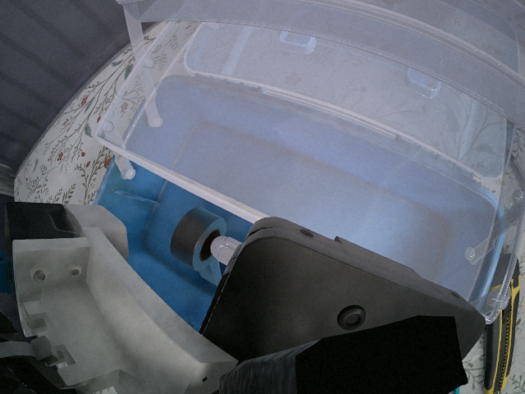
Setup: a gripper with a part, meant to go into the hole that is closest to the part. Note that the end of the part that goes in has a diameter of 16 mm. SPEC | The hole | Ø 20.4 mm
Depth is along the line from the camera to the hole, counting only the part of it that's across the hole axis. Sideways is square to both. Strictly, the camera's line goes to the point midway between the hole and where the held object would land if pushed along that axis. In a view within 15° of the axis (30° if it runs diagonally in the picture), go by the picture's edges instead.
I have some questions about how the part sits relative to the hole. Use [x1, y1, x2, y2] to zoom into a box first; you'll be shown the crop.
[170, 190, 270, 290]
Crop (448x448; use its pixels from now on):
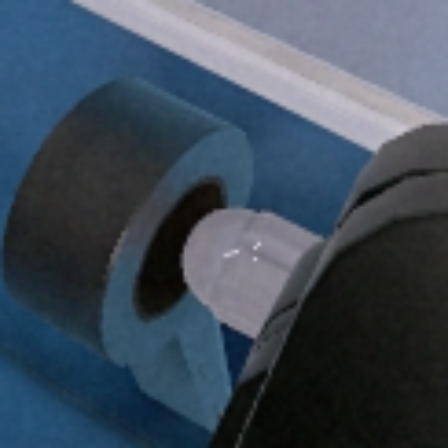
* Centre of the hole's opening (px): (181, 249)
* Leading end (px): (190, 237)
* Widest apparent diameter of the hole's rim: 147 px
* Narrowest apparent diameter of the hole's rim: 56 px
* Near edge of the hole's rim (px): (155, 235)
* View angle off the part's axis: 78°
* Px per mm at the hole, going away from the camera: 2.7
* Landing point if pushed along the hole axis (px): (180, 232)
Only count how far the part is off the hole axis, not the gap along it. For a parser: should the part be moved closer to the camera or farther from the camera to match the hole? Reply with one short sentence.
It should be moved farther from the camera.
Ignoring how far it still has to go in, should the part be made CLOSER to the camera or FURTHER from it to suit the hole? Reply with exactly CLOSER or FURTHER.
FURTHER
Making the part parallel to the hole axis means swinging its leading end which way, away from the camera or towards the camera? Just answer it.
Away
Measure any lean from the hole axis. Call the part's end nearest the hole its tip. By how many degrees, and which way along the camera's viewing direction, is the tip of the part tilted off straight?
10° toward the camera
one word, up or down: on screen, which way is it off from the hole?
up
